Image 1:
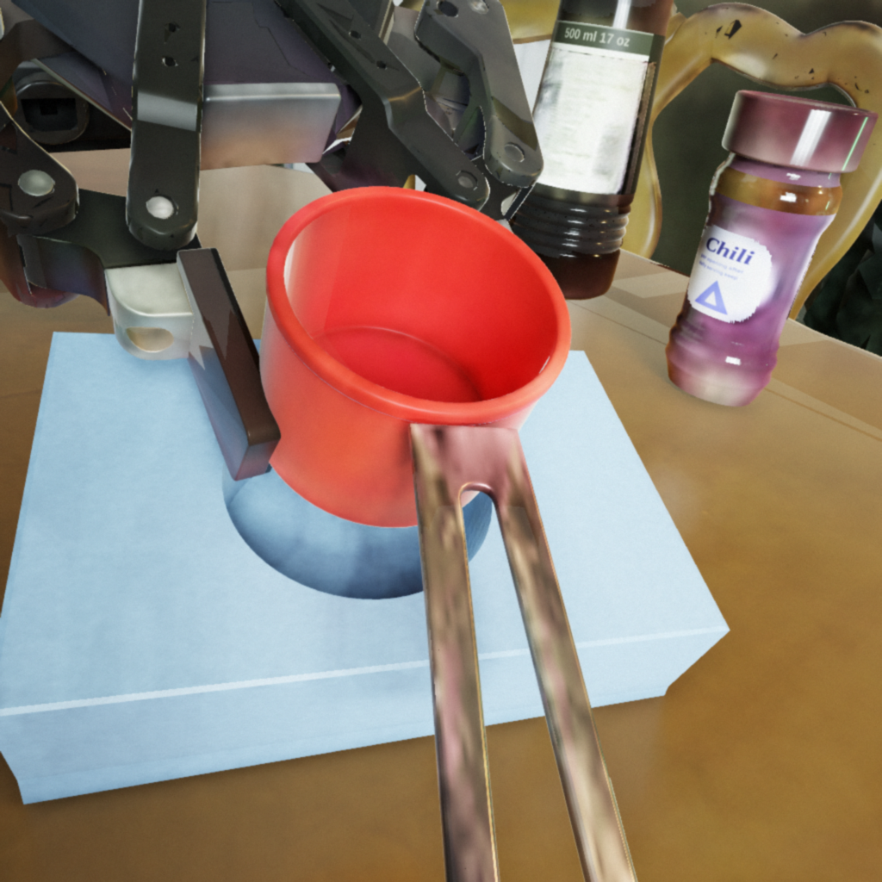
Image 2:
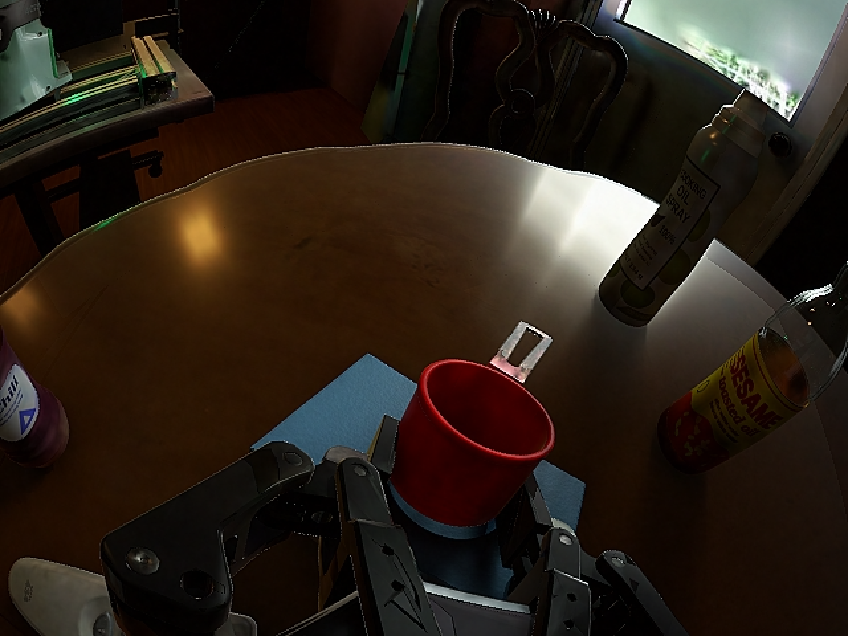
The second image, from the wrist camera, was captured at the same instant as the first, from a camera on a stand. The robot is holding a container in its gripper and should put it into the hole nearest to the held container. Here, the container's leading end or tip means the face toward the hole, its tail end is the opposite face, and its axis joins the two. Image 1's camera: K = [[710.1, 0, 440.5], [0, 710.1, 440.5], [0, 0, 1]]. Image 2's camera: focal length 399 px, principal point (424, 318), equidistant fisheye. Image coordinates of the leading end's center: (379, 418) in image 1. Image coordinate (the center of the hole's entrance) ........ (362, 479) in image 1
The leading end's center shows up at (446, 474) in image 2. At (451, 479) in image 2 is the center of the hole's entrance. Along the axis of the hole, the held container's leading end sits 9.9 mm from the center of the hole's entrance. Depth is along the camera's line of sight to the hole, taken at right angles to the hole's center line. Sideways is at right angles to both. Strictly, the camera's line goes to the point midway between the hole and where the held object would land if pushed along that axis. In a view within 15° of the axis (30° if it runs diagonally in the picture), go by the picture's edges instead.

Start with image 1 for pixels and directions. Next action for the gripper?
Tilt the container's tail end 4° left and 7° farther from the camera, pivoting on its leading end. Shift the container 8.0 mm closer to the camera. Then push it straight in.

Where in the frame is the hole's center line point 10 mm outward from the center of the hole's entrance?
(371, 446)

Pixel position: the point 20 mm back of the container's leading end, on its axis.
(403, 353)

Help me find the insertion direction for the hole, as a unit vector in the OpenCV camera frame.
[-0.24, 0.67, 0.71]

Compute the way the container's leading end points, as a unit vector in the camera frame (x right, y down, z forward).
[-0.28, 0.55, 0.78]

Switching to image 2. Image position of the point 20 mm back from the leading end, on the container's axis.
(469, 438)

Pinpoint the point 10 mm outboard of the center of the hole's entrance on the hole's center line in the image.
(460, 466)

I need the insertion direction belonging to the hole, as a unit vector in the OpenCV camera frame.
[-0.32, 0.79, 0.52]

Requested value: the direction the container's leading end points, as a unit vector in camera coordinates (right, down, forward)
[-0.37, 0.84, 0.40]

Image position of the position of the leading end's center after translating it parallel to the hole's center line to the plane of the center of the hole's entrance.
(437, 487)

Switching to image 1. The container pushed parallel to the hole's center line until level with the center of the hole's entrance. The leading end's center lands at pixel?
(371, 451)
